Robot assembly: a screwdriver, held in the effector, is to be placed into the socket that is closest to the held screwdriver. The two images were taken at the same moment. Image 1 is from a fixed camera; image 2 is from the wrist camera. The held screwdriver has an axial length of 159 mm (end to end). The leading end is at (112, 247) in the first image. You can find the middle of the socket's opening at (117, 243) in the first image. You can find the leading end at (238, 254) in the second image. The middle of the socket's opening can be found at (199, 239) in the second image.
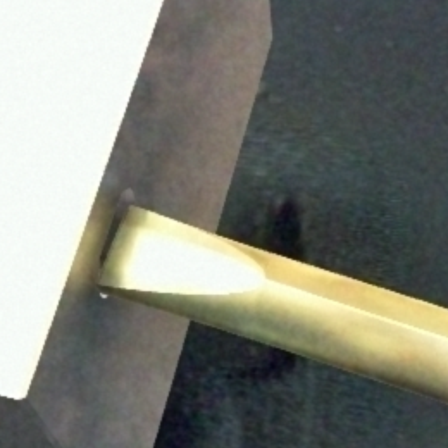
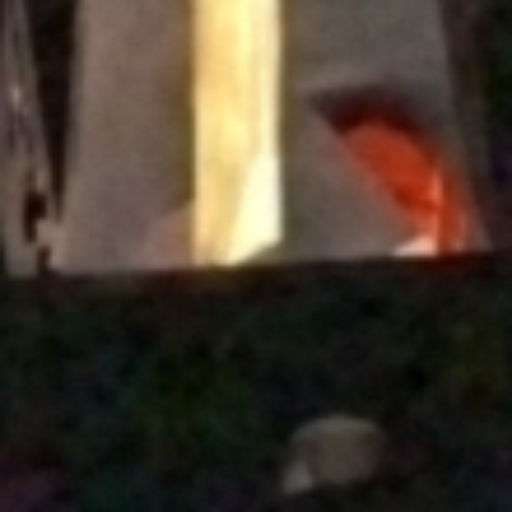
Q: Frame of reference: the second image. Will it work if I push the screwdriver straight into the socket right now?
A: No. Swing the screwdriver's tail end 7° toward the camera, pivoting on its leading end. Shift the screwdriver 5.3 mm left and 3.0 mm away from the camera. Then push it straight in.
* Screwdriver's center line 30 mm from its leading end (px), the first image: (331, 318)
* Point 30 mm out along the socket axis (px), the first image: (333, 290)
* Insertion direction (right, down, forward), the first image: [-0.96, -0.19, 0.22]
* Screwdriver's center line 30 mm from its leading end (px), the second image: (237, 67)
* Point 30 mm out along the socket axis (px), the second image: (196, 75)
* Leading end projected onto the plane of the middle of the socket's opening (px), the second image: (238, 259)
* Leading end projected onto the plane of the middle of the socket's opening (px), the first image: (104, 245)
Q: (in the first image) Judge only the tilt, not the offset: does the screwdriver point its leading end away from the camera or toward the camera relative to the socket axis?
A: Toward
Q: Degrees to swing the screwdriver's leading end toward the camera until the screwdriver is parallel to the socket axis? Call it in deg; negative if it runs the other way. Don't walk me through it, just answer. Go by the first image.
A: -4
